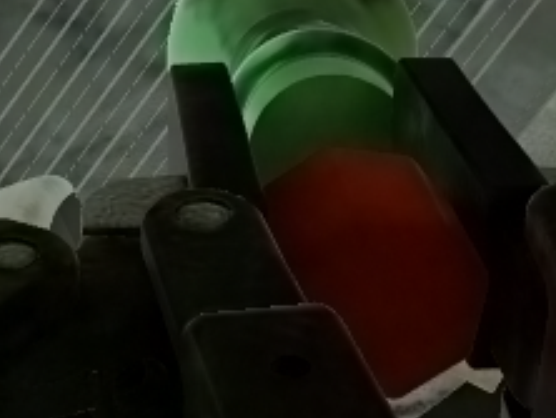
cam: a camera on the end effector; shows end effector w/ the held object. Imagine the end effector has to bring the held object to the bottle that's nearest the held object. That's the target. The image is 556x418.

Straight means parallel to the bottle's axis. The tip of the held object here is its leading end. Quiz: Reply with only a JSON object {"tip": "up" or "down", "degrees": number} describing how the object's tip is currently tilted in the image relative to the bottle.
{"tip": "up", "degrees": 15}
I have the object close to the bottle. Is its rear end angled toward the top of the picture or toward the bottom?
Bottom
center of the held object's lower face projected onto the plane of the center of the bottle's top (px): [327, 186]
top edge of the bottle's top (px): [335, 72]
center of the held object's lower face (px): [348, 242]
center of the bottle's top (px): [332, 156]
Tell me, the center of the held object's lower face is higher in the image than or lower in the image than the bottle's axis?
lower
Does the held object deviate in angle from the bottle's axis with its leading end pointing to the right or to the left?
left
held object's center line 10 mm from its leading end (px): [368, 293]
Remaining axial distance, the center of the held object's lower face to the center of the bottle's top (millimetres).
Hard to tell from nearly end-on: about 13 to 31 mm. A side view would help.
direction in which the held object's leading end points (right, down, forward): [-0.01, -0.39, 0.92]
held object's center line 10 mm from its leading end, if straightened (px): [358, 269]
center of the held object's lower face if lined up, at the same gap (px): [354, 207]
